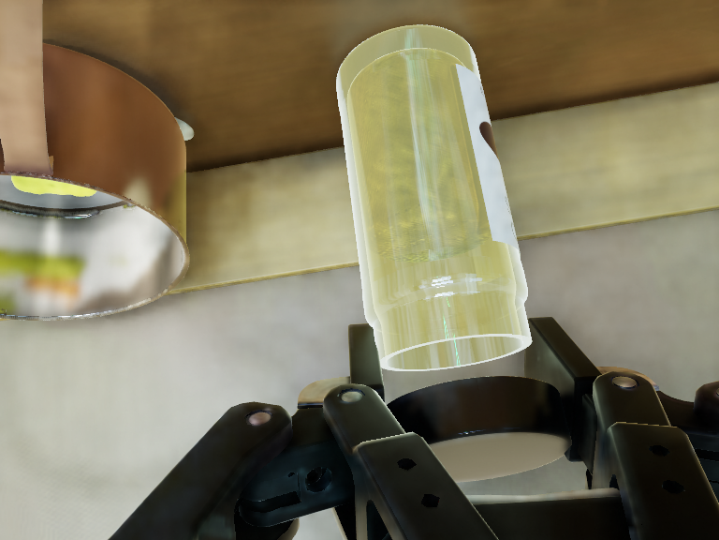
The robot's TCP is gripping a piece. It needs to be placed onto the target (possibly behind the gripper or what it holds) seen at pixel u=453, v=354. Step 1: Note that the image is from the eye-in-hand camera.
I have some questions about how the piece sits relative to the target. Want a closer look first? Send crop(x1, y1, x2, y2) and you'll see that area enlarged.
crop(300, 240, 600, 540)
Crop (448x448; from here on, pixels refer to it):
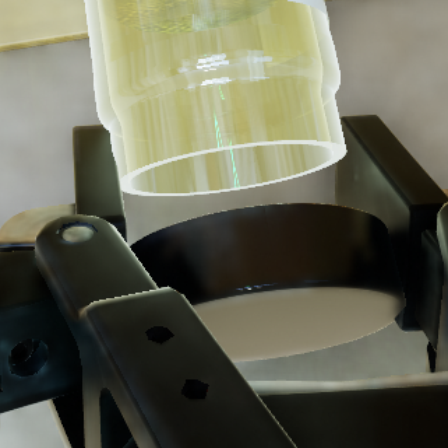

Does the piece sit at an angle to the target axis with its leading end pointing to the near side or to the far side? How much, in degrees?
far side, 12°
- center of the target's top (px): x=230, y=171
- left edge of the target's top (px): x=117, y=188
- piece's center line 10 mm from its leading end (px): x=260, y=316
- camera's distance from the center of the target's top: 15.4 cm
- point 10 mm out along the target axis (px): x=240, y=230
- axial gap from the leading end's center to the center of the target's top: 14.0 mm
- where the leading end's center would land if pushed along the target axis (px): x=234, y=170
